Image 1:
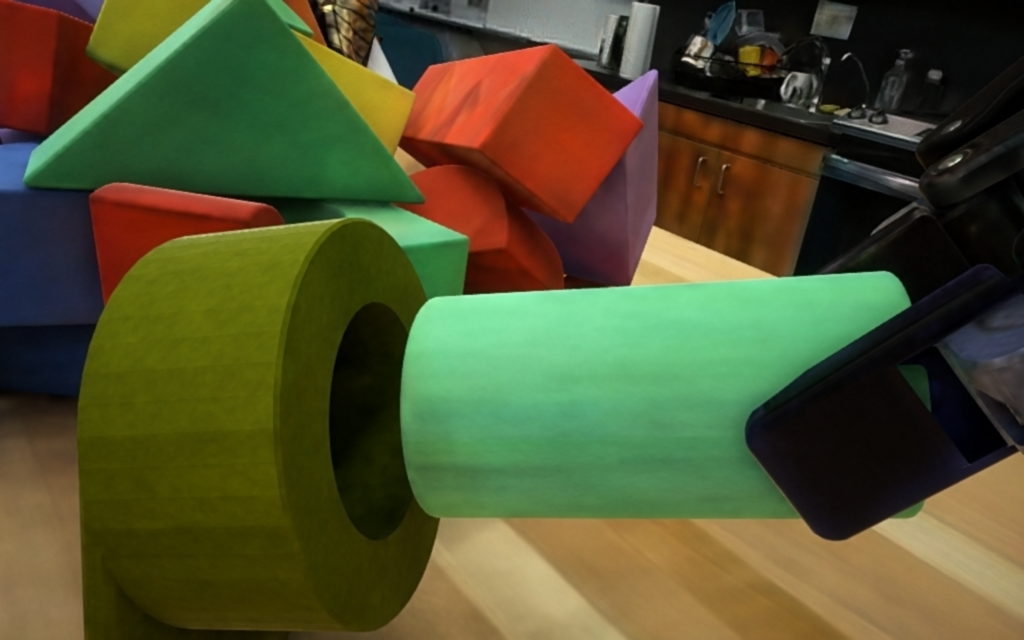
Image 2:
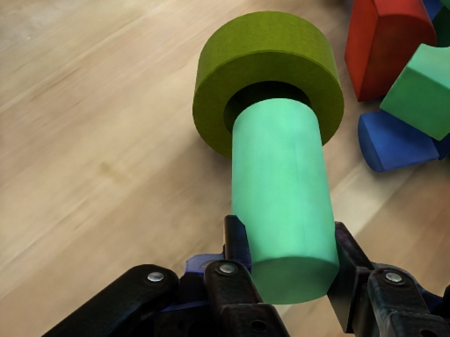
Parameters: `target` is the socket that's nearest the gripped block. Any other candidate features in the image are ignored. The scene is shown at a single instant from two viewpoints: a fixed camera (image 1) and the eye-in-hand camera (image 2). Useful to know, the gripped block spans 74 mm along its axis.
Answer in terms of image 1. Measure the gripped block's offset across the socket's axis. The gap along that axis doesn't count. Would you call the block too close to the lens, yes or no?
No

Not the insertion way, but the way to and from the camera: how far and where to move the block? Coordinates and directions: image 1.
2.5 mm closer to the camera
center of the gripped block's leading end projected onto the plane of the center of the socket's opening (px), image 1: (387, 407)
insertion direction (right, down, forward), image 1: [-0.96, 0.07, 0.25]
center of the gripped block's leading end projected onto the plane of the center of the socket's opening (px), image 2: (274, 115)
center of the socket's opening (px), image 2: (267, 115)
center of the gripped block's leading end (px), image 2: (274, 128)
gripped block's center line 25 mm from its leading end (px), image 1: (580, 400)
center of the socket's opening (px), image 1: (382, 418)
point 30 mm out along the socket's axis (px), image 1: (554, 409)
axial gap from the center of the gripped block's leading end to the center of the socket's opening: 8.7 mm

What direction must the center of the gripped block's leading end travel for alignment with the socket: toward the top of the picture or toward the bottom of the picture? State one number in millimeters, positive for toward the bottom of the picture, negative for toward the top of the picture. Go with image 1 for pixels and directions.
1.7

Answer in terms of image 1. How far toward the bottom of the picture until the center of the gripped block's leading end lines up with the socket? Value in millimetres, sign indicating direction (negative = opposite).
1.7
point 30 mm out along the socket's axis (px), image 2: (269, 163)

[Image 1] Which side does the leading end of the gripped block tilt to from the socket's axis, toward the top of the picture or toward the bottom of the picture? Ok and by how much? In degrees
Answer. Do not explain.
up, 1 deg
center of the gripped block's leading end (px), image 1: (435, 405)

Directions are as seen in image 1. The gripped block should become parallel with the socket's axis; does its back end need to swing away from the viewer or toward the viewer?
toward

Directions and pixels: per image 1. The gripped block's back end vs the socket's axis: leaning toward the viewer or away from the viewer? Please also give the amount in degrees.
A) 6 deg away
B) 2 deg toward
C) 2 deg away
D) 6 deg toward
C
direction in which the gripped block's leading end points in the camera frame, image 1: [-0.97, 0.05, 0.22]

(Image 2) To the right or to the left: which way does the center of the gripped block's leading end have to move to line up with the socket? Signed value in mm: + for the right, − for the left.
-3.0

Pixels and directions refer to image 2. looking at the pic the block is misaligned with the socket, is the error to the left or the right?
to the right
